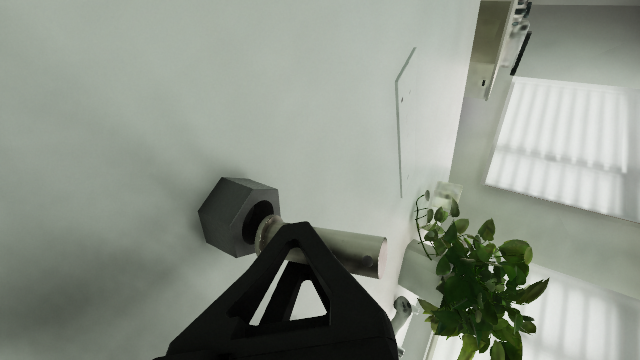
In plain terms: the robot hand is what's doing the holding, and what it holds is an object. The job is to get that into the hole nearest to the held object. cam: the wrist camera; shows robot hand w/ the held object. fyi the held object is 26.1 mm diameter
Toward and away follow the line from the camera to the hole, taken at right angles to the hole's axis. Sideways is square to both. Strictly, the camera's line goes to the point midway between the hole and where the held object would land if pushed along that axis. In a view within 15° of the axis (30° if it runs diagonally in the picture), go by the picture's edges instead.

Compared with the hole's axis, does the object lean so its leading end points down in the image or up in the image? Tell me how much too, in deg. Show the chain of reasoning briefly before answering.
Leading end at (268, 238)
50 mm back along its center line: (355, 253)
If it were straight, that would be at (349, 275)
The difference has a component of 22.3 px up in the image
At about 2.12 px/mm, that's 22.3 / 2.12 = 10.5 mm
Its tail end leans asin(10.5 / 50) = 12° that way, so its leading end points down in the image
=> down, 12°
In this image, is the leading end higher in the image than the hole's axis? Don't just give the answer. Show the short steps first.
Leading end at (268, 238), hole at (258, 222)
Gap along the axis ≈ 10.3 mm
Pushed straight in, it lands at (254, 231)
Its miss has a component of 10.1 px down in the image
Scale that way ≈ 1.8 px/mm
Offset = 10.1 / 1.8 = 5.6 mm
=> no
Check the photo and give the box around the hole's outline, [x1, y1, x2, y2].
[241, 200, 273, 244]
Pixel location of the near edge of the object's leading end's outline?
(255, 232)
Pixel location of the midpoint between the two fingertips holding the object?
(300, 239)
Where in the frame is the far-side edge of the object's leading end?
(279, 242)
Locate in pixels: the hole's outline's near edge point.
(245, 216)
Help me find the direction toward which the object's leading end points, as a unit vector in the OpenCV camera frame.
[-0.91, -0.07, 0.41]
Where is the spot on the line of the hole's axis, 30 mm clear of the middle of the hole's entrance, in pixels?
(302, 241)
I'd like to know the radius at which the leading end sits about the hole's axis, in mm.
5.6 mm
